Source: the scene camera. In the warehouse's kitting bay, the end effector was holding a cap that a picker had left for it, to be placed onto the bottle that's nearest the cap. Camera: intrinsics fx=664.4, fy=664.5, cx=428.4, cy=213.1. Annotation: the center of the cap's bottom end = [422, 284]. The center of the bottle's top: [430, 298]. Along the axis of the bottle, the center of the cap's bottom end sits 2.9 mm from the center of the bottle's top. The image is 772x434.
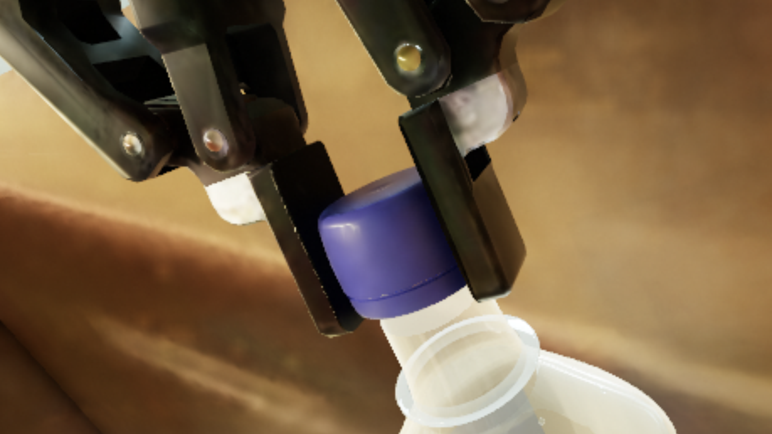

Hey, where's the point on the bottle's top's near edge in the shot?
[444, 324]
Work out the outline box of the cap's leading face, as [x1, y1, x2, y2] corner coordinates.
[357, 251, 488, 321]
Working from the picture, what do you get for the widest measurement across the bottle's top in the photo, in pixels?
112 px
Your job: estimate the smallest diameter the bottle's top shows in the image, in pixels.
54 px
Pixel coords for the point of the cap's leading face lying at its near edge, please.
[434, 305]
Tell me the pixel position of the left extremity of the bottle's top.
[380, 325]
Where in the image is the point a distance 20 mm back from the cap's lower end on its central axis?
[384, 196]
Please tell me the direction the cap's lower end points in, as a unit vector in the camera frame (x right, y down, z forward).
[0.38, 0.90, 0.22]
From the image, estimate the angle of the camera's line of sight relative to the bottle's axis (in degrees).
61.5°
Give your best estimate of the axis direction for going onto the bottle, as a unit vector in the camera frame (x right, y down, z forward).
[0.41, 0.83, 0.37]
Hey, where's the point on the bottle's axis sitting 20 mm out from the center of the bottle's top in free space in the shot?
[388, 217]
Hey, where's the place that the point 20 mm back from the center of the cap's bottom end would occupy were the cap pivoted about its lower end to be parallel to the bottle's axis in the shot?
[380, 202]
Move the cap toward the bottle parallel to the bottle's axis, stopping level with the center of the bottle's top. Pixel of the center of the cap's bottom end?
[428, 295]
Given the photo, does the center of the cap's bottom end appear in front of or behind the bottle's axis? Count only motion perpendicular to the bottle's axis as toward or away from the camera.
behind
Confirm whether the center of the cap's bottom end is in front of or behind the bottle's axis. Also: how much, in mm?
behind, 1.7 mm
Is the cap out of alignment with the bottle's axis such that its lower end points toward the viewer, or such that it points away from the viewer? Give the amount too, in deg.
toward, 8.8°
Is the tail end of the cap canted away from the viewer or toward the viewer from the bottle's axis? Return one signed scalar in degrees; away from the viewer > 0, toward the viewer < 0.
+8.8
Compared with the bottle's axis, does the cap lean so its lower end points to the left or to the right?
left
